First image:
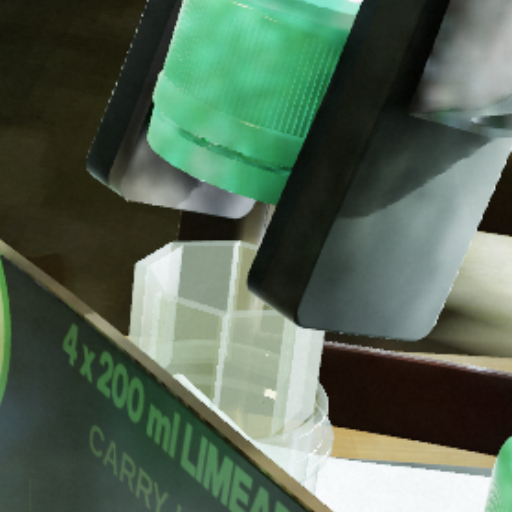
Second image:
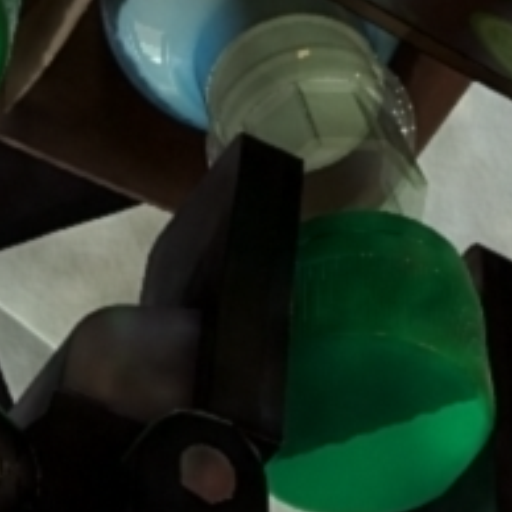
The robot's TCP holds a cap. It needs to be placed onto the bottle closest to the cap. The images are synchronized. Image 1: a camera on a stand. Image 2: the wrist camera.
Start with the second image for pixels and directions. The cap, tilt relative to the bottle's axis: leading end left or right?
Right
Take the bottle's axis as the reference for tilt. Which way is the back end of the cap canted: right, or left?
It's canted left.
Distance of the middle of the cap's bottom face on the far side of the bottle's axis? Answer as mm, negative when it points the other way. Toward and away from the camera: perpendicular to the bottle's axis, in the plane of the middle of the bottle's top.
3.8
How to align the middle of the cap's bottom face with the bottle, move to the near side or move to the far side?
Near side
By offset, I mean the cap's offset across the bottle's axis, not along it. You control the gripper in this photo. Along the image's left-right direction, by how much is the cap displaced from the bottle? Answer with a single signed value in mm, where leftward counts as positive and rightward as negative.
+1.6 mm
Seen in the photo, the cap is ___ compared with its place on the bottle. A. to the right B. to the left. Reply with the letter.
B
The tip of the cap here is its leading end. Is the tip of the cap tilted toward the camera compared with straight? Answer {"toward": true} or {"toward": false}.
{"toward": true}
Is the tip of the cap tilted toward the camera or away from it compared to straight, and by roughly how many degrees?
Toward the camera, 4°
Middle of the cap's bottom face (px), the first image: (259, 168)
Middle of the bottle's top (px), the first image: (231, 276)
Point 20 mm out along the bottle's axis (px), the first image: (251, 98)
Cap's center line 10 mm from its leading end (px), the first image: (286, 80)
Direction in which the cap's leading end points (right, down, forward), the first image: [-0.26, 0.93, 0.27]
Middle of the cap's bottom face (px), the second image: (355, 302)
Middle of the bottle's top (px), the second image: (340, 215)
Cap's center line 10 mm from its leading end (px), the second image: (360, 370)
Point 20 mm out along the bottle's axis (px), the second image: (377, 317)
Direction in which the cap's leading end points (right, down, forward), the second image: [-0.11, -0.50, 0.86]
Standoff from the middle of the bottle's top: 11.3 mm
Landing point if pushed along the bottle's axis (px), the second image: (336, 246)
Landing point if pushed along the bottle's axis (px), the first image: (248, 264)
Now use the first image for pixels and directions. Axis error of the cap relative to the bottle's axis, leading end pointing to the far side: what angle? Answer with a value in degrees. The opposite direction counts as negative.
-4
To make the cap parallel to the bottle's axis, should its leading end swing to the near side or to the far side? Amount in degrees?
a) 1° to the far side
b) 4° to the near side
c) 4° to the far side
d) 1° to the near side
c
